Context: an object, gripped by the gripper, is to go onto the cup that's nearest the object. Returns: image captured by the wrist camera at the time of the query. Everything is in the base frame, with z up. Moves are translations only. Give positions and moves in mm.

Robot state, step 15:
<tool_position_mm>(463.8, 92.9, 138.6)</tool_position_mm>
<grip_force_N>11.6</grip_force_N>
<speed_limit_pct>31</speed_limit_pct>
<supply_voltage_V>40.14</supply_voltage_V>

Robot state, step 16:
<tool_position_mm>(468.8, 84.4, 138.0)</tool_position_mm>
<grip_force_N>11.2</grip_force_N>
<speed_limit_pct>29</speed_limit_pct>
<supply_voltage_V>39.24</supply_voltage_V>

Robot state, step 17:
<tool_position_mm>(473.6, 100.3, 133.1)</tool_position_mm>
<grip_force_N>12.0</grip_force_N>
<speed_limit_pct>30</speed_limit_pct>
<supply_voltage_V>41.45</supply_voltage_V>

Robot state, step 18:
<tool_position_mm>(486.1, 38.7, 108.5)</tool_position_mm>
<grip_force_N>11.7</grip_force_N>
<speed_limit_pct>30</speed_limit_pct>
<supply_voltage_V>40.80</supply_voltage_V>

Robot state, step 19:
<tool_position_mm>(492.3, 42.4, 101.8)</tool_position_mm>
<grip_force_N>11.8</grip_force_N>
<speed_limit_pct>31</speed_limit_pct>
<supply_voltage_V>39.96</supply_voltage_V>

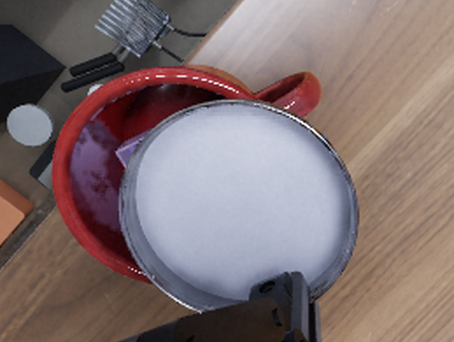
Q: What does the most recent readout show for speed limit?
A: 31%

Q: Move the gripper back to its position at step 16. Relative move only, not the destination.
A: (-23.5, 42.0, 36.2)

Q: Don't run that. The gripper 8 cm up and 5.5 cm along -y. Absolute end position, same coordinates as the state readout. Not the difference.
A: (492.3, -12.6, 181.8)
